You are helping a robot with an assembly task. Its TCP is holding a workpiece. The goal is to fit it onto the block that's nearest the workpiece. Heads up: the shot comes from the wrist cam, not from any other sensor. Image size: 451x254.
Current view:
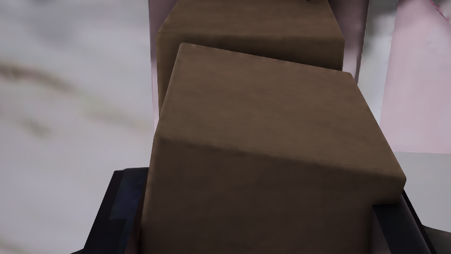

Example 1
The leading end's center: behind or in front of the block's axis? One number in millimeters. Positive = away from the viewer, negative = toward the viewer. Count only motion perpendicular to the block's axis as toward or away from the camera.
-0.8
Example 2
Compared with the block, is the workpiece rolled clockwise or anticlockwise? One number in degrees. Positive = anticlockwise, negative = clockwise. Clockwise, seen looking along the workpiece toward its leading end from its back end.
-10
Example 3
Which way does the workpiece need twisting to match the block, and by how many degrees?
Counterclockwise, 10°
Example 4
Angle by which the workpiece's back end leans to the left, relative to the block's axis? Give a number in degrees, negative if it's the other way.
-3
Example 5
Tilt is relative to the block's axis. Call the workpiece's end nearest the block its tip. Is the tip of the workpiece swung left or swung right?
It's swung left.
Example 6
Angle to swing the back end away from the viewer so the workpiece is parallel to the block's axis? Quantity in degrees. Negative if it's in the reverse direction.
-1
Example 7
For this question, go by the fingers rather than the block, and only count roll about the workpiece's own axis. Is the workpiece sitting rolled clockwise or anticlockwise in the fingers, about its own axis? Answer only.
Clockwise
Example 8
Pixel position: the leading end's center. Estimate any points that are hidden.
[247, 145]
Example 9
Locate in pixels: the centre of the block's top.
[247, 129]
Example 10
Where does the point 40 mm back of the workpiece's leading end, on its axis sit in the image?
[251, 245]
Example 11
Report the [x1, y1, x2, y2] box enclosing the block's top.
[153, 32, 347, 216]
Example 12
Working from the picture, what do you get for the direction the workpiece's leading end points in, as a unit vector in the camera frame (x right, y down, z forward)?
[0.00, -0.40, 0.92]
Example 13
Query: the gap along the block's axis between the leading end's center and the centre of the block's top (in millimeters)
11.0 mm
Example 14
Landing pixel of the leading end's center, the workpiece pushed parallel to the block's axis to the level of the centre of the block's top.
[248, 127]
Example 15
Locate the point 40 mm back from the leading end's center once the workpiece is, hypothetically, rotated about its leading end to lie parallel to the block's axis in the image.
[240, 243]
